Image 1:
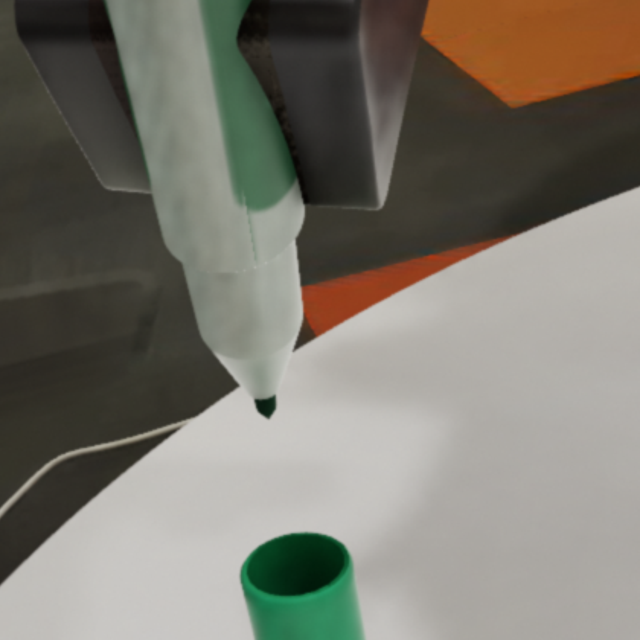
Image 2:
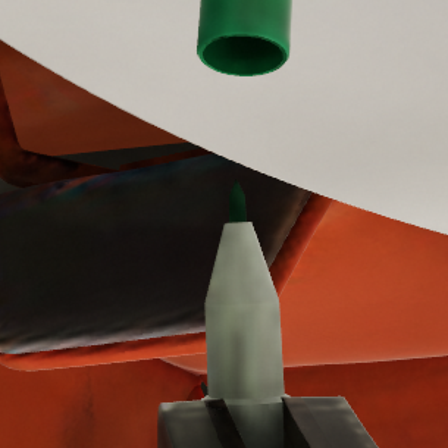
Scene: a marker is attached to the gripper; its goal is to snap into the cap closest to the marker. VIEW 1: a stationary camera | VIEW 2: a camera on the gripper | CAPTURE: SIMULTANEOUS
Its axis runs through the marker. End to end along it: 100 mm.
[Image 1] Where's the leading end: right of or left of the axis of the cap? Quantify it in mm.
0.2 mm right
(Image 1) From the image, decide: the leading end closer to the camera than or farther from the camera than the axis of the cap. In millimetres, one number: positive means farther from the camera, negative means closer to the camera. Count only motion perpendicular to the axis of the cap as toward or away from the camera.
0.4
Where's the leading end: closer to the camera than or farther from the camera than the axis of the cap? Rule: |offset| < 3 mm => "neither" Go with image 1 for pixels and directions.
neither
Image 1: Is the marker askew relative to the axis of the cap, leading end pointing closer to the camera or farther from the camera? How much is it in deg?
24 deg farther
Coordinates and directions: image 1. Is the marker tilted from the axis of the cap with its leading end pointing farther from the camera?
yes
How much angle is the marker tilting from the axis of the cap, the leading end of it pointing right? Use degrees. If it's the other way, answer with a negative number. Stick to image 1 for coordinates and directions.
-1
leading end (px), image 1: (268, 419)
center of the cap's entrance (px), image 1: (295, 564)
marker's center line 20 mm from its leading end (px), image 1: (240, 266)
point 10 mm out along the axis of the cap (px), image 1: (277, 478)
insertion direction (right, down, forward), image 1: [0.24, 0.80, 0.54]
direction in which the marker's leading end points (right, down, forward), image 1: [0.22, 0.51, 0.83]
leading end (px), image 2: (235, 178)
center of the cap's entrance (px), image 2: (242, 55)
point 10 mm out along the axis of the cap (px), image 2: (237, 132)
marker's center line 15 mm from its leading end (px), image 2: (242, 310)
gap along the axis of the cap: 16.0 mm
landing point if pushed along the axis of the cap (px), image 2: (243, 53)
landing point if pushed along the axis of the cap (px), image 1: (297, 561)
